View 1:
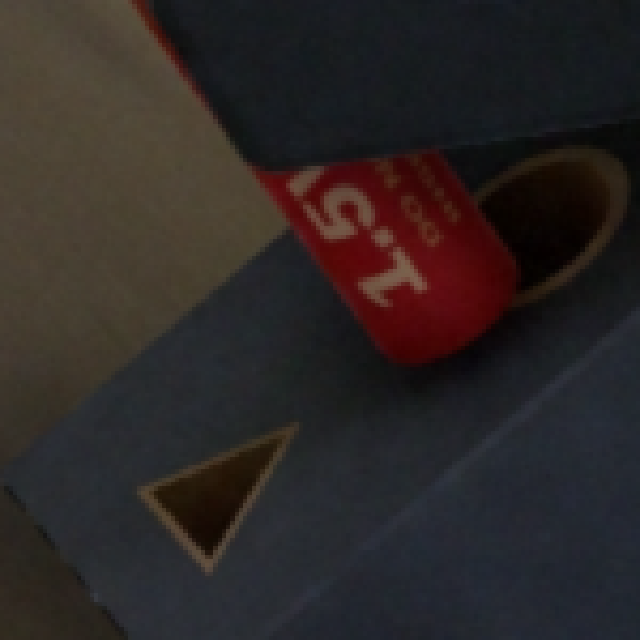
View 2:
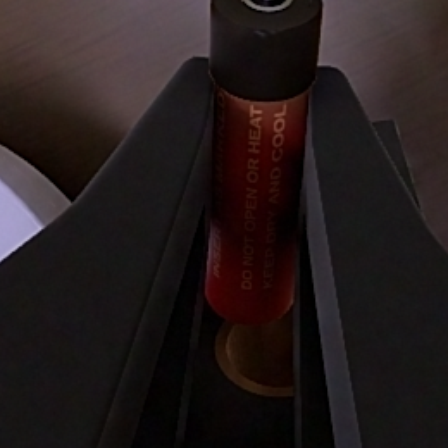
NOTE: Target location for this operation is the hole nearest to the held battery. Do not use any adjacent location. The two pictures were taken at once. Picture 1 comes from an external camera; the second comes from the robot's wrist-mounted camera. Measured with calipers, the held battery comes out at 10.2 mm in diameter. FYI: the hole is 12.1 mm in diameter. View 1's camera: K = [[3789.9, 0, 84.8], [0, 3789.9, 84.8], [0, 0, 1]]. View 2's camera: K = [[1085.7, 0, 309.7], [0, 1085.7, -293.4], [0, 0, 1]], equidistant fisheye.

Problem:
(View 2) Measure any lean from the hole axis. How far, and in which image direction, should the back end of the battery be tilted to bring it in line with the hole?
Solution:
5.7° to the left

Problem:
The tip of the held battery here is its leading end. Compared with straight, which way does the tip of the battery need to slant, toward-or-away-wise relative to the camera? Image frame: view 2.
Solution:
Toward the camera

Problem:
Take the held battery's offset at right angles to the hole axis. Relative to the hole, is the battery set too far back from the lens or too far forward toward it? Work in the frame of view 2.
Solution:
Too far back from the lens, 7 mm.

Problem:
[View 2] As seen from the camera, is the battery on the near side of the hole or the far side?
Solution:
far

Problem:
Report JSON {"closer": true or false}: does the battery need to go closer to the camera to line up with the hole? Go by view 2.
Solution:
{"closer": true}

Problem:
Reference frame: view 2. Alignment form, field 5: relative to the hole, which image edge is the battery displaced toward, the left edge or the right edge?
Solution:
Left edge

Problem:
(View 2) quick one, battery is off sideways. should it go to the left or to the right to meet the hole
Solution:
to the right

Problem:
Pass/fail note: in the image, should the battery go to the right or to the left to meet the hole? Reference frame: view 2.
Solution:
To the right
